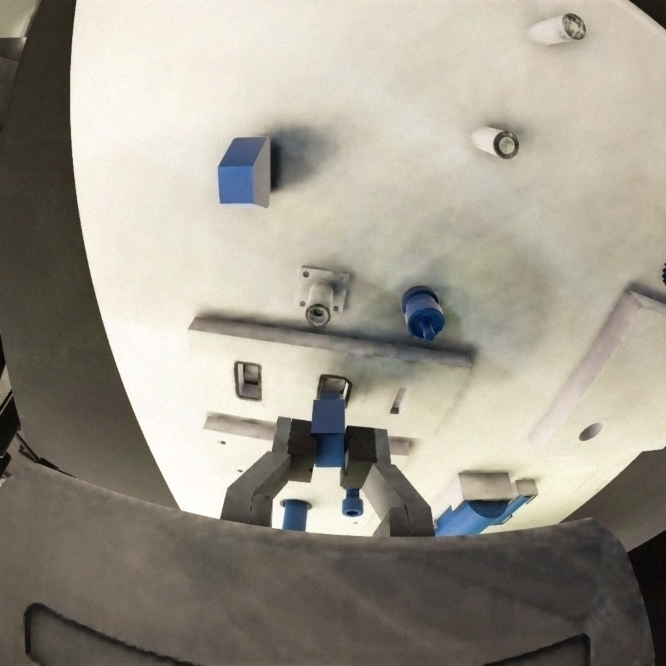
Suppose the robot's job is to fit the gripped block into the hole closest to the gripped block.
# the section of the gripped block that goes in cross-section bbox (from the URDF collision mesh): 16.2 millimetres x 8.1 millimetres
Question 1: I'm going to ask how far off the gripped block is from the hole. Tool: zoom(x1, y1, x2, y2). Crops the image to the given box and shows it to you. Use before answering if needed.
zoom(270, 370, 400, 500)
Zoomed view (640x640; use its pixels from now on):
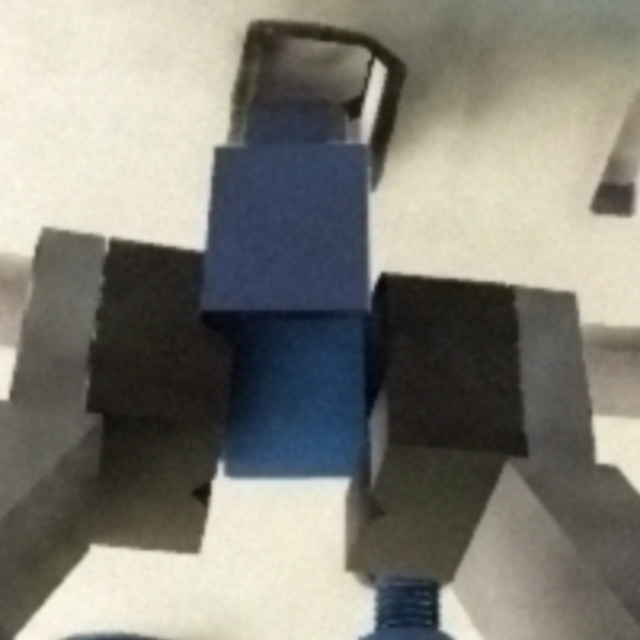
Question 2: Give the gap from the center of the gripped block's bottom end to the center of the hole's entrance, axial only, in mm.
6.0
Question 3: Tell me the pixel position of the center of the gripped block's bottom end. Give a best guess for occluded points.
(301, 169)
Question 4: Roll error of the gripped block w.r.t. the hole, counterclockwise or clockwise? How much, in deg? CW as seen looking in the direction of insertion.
11° counterclockwise
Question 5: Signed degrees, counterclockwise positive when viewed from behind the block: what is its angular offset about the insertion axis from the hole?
+11
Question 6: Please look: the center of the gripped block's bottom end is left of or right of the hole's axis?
Left
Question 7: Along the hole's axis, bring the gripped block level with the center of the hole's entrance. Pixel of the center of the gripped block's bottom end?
(305, 117)
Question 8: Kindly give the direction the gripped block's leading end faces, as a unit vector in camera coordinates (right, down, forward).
[0.02, -0.56, 0.83]
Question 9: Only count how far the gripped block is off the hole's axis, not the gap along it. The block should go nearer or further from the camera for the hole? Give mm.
Further, 0.6 mm.
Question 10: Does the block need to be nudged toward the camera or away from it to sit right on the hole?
Away from it
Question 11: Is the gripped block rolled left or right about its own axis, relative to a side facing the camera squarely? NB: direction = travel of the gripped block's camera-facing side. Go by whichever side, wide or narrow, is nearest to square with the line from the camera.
Left
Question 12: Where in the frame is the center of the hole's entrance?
(311, 123)
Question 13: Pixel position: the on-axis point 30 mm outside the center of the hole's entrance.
(293, 414)
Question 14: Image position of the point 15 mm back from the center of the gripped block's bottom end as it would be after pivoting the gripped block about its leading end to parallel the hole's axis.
(292, 313)
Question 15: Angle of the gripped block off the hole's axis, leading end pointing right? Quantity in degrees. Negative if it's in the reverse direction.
-1
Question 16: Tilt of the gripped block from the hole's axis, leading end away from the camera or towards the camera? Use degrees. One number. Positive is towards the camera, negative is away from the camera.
-3
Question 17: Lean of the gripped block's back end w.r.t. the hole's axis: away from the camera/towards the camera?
Towards
